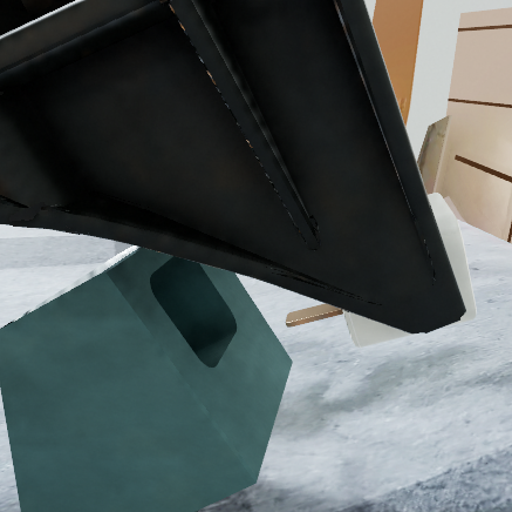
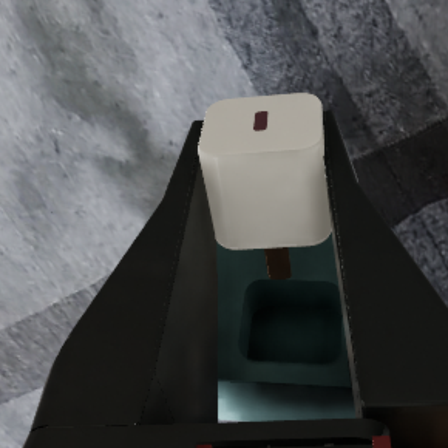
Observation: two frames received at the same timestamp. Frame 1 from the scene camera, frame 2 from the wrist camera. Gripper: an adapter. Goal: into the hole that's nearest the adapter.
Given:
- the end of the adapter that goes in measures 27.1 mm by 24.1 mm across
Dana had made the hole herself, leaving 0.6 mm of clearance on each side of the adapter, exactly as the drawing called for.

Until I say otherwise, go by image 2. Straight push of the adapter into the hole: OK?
No. Swing the adapter's tail end 14.0° to the near side, pivoting on its leading end. Turn it 4.5° clockwise, as seen from its tail end. Shift the adapter 8.1 mm to the near side. Then push it straight in.
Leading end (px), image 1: (278, 298)
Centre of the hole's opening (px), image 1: (198, 305)
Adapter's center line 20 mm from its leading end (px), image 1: (358, 277)
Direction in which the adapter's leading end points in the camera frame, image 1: [-0.97, 0.24, 0.04]
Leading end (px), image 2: (281, 261)
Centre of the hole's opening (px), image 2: (291, 319)
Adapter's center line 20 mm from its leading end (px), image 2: (272, 202)
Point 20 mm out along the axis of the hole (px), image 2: (284, 281)
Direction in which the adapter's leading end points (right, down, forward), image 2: [0.14, 0.85, 0.51]
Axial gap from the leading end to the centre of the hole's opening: 17.4 mm
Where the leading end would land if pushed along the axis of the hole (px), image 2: (286, 294)
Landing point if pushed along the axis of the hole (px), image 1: (218, 329)
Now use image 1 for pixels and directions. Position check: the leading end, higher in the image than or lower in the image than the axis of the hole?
Lower
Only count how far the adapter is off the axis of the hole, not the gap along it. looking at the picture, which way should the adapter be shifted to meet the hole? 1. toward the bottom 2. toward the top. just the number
2
